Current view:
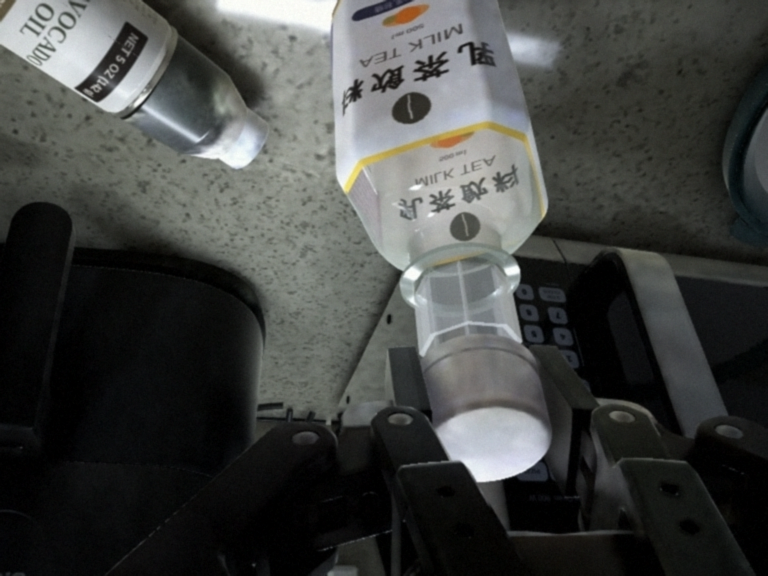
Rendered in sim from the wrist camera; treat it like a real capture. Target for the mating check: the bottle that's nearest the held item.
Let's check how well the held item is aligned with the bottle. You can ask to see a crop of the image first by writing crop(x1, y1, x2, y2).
crop(360, 320, 570, 530)
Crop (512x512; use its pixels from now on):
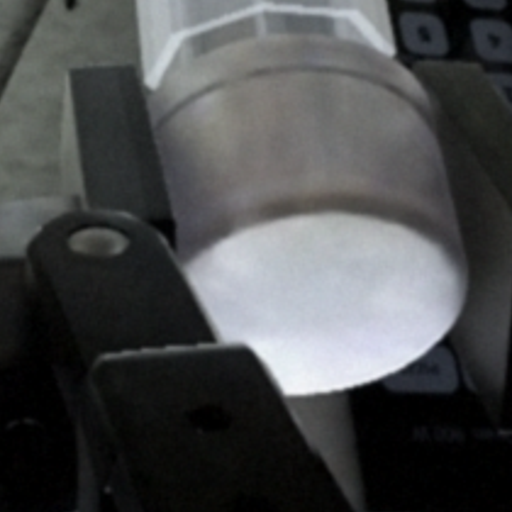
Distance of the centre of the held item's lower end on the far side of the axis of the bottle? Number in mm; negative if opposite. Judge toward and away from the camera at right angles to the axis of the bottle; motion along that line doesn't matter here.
3
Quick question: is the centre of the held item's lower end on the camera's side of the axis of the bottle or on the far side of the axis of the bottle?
Far side
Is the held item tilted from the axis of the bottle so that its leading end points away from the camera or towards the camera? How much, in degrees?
13° away
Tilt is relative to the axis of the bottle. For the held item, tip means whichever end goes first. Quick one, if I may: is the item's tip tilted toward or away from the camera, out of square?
Away
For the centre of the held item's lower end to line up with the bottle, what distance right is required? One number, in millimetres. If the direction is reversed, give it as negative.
0
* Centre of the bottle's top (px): (269, 68)
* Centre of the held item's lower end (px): (280, 135)
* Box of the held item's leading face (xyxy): [130, 32, 431, 226]
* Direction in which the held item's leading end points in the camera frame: [-0.03, -0.67, 0.74]
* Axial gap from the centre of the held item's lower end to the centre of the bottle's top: 6 mm
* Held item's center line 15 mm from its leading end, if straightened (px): (300, 268)
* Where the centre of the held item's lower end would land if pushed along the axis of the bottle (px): (272, 83)
